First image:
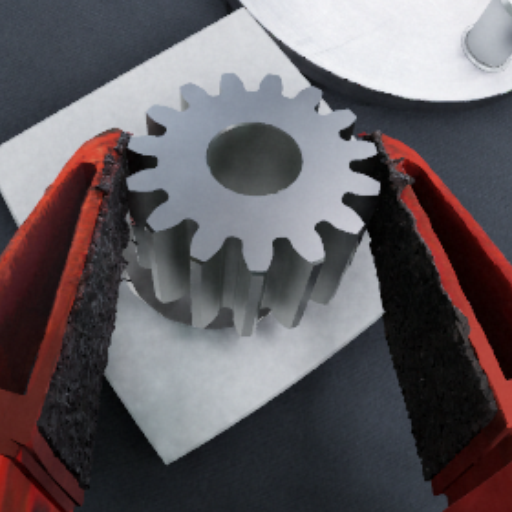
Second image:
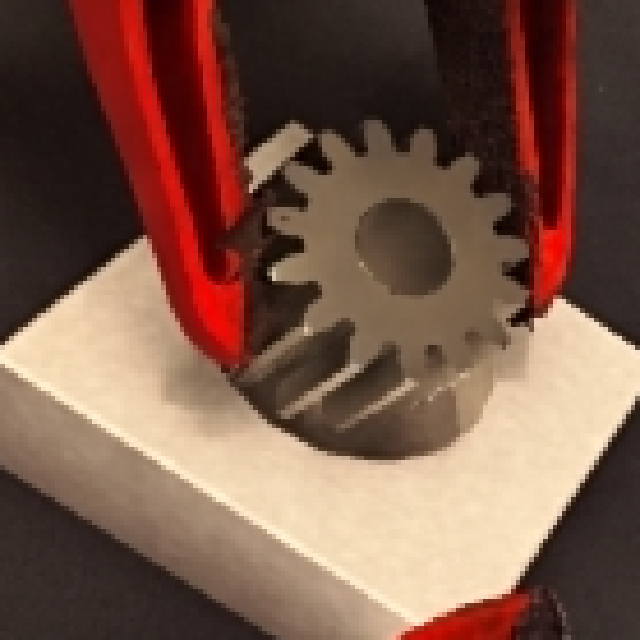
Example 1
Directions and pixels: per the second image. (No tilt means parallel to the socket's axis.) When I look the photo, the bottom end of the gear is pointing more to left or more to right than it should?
left

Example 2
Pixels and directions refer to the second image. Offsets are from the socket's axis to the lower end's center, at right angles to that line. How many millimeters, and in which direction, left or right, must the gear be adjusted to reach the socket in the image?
7 mm, right

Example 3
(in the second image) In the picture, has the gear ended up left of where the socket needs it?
Yes

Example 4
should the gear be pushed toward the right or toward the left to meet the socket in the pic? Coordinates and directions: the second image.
toward the right

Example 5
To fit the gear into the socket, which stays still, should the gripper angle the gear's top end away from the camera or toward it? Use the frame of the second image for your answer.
Angle the top end 15 degrees away from the camera.

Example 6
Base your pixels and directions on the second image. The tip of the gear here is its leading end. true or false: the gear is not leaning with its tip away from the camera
false
